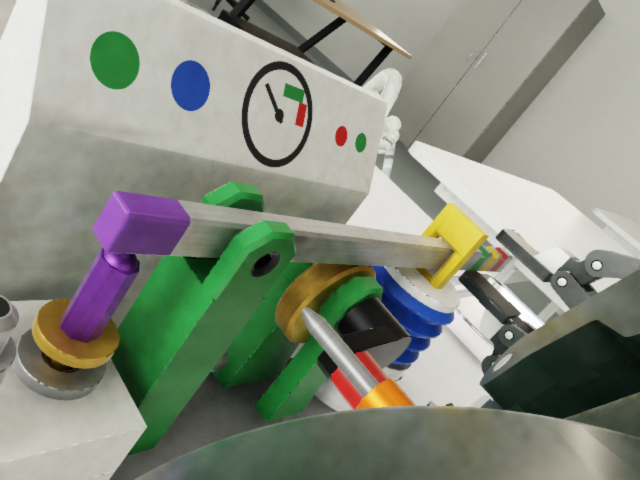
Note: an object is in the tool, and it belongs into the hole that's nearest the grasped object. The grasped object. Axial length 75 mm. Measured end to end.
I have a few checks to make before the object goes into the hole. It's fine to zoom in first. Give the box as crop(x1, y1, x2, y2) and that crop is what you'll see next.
crop(190, 220, 360, 390)
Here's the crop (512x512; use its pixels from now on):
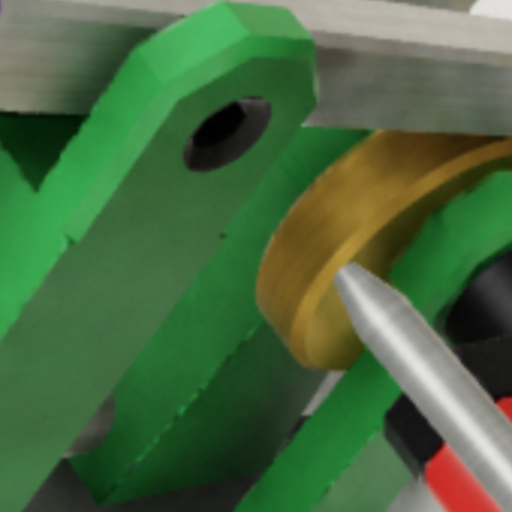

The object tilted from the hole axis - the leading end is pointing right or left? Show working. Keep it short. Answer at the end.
Leading end at (344, 272)
20 mm back along its center line: (468, 419)
If it were straight, that would be at (461, 423)
The difference has a component of 7.6 px right
At about 10.45 px/mm, that's 7.6 / 10.45 = 0.7 mm
Its tail end leans asin(0.7 / 20) = 2° that way, so its leading end points left
Final answer: Left

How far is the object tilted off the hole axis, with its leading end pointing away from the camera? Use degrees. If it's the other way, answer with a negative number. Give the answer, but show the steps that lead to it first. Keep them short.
If it were straight, the object would be seen about 66° from end-on
It's seen about 67° from end-on
Its tail end leans 67 - 66 = 1° away from the camera, so its leading end points toward the camera
Final answer: -1

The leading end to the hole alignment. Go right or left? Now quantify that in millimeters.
Left, 0.9 mm

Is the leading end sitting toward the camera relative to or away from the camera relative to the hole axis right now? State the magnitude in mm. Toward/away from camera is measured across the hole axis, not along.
Away, 8.1 mm

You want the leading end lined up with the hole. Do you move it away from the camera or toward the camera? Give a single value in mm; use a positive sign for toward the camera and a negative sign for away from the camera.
8.1

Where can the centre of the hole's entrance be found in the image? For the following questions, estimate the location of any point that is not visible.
(227, 134)

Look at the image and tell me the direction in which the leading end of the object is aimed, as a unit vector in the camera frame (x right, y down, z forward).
[-0.60, -0.66, 0.45]

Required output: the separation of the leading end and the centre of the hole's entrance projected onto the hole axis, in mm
16.4 mm

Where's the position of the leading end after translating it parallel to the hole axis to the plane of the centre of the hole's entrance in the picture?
(258, 159)
